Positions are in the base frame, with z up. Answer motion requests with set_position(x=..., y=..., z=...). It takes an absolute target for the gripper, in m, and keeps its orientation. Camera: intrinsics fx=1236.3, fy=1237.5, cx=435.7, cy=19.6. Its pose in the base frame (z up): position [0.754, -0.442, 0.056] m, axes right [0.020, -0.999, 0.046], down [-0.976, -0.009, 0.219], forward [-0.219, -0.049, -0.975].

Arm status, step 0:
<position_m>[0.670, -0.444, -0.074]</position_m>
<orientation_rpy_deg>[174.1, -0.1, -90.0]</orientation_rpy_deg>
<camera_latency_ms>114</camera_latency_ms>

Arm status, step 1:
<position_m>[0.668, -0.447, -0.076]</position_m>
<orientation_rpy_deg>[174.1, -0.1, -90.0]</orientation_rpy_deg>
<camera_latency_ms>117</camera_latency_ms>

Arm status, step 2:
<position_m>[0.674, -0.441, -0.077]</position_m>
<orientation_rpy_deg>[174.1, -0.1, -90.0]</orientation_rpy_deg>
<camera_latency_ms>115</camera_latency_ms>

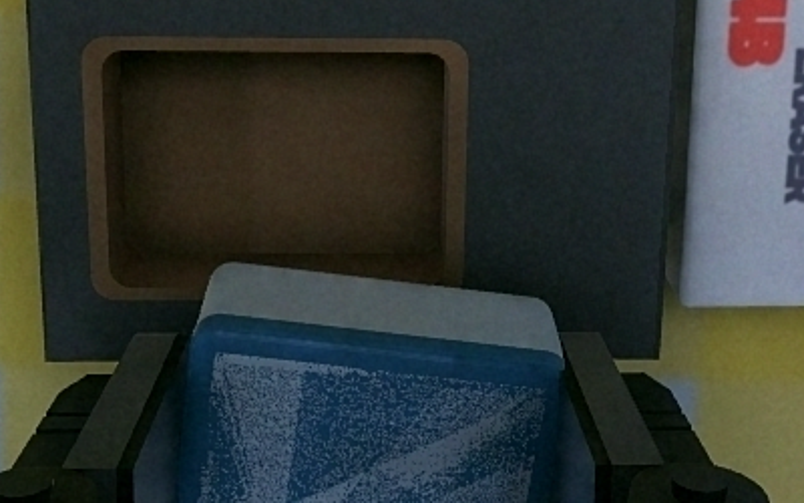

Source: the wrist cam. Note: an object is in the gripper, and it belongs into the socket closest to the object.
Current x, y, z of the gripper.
[0.674, -0.441, -0.077]

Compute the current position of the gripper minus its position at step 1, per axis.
[0.006, 0.006, -0.001]

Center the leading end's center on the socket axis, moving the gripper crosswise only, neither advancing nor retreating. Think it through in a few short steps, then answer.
Now at [0.674, -0.441, -0.077]
Move by [0.026, 0.012, 0.000]
x: 0.674 + 0.026 = 0.700
y: -0.441 + 0.012 = -0.429
z: -0.077 + 0.000 = -0.077
So: set_position(x=0.700, y=-0.429, z=-0.077)
